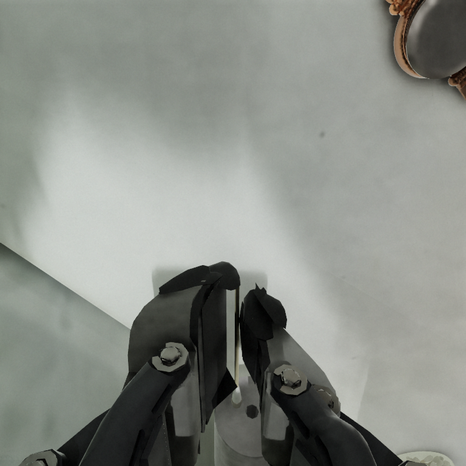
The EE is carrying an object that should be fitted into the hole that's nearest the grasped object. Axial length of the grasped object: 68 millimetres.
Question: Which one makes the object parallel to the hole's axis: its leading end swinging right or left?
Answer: left
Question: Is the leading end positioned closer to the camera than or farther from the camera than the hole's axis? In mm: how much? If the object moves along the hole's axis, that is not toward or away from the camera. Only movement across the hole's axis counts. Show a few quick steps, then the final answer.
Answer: Leading end at (236, 406), hole at (252, 411)
Gap along the axis ≈ 4.9 mm
Pushed straight in, it lands at (236, 412)
Its miss has a component of 3.2 px closer to the camera
Scale that way ≈ 2.04 px/mm
Offset = 3.2 / 2.04 = 1.6 mm
Final answer: closer, 1.6 mm
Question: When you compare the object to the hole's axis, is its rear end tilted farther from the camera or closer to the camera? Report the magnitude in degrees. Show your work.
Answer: If it were straight, the object would be seen about 28° from end-on
It's seen about 42° from end-on
Its rear end leans 42 - 28 = 14° farther from the camera, so its leading end points closer to the camera
Final answer: farther, 14°
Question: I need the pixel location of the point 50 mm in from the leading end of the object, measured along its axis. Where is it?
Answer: (237, 320)
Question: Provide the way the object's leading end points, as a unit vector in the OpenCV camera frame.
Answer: [0.00, 0.97, 0.24]
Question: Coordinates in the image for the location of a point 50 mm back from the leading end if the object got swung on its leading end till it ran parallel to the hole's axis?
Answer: (241, 339)
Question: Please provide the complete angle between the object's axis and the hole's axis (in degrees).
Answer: 14°
